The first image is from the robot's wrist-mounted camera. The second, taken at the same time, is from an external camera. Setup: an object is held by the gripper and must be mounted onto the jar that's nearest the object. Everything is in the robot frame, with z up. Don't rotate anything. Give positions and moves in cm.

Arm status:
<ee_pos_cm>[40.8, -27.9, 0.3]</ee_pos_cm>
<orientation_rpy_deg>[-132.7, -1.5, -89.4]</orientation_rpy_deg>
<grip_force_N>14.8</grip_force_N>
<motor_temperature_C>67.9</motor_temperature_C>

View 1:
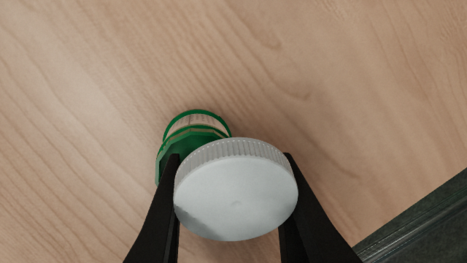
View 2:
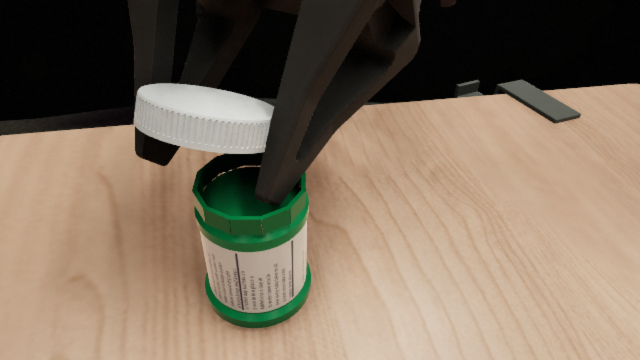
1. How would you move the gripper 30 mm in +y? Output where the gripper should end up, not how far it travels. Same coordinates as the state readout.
[40.8, -24.9, 0.3]
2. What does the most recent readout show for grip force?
14.8 N
